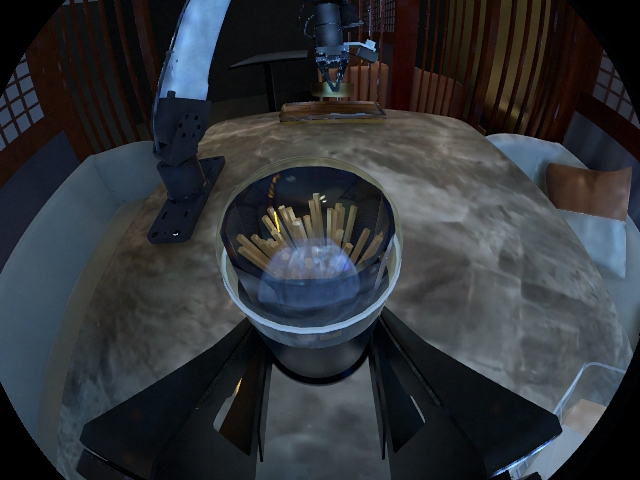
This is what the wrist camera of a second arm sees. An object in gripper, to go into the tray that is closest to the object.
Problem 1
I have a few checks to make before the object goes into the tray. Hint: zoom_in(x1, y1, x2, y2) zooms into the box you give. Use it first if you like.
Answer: zoom_in(240, 0, 450, 210)
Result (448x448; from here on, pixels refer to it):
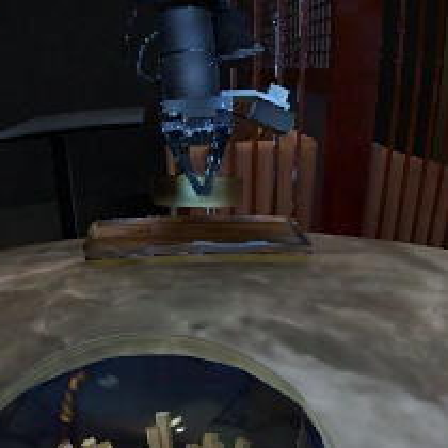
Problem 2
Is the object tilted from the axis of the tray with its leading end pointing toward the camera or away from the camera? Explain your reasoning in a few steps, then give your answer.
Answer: If it were straight, the object would be seen about 76° from end-on
It's seen about 86° from end-on
Its back end leans 86 - 76 = 10° away from the camera, so its leading end points toward the camera
Answer: toward
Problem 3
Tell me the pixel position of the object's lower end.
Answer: [197, 203]
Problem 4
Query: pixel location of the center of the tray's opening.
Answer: [195, 228]
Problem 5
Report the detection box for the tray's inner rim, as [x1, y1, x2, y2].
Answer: [85, 217, 310, 248]
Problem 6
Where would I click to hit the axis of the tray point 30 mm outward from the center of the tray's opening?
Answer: [195, 203]
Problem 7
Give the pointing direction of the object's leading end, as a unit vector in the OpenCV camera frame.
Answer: [0.01, 0.78, 0.62]
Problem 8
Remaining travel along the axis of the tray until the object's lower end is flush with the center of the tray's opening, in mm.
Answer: Unclear from this far: about 0 to 59 mm. A closer look would help.
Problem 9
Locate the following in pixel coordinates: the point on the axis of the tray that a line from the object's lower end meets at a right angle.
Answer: [195, 204]
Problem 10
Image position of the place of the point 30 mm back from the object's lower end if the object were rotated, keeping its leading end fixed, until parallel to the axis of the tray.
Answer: [197, 179]
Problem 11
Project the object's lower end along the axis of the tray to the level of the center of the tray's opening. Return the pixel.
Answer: [197, 227]
